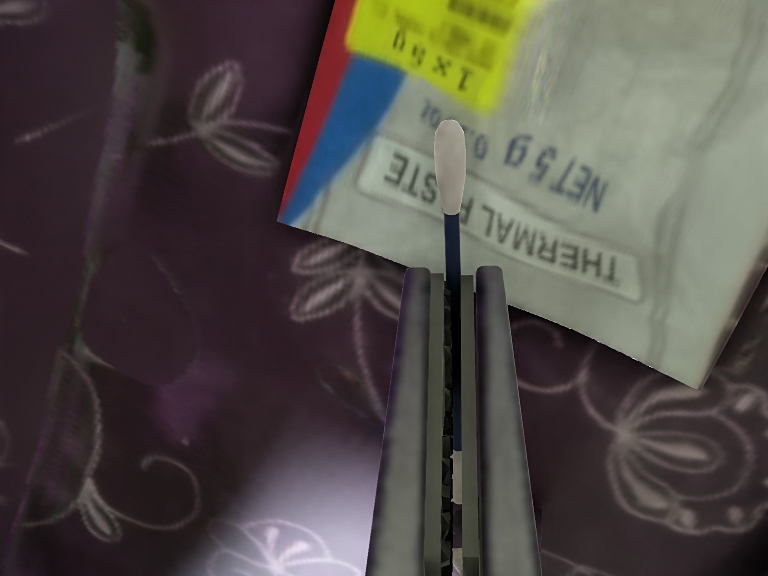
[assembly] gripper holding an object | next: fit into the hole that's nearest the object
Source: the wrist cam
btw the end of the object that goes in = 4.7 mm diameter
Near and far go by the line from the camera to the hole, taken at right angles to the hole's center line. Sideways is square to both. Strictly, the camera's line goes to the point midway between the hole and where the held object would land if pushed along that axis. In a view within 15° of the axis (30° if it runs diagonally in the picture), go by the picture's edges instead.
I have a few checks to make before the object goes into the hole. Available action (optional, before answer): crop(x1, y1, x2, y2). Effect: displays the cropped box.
crop(340, 390, 520, 570)
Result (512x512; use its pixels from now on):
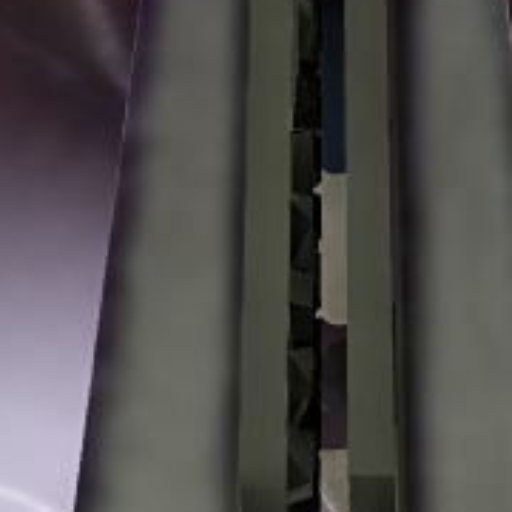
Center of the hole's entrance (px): x=350, y=373
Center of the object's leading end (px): x=339, y=316
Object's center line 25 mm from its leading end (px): x=332, y=47
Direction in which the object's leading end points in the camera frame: [0.07, 0.80, 0.59]
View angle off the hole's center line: 45°
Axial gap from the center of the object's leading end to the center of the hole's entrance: 1.6 mm
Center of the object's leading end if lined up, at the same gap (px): x=340, y=358
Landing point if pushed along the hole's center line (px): x=349, y=331
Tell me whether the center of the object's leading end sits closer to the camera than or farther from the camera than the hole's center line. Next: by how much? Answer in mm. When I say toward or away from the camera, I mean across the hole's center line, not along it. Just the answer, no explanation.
Farther, 3.3 mm
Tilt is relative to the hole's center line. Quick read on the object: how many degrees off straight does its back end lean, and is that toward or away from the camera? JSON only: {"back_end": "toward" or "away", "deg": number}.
{"back_end": "toward", "deg": 10}
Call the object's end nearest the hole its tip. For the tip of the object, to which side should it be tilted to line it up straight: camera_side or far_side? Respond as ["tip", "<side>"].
["tip", "camera_side"]
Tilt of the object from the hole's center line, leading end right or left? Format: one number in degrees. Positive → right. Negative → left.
-20
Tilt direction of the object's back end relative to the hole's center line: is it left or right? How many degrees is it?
Right, 20°
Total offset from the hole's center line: 3.6 mm
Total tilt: 22°
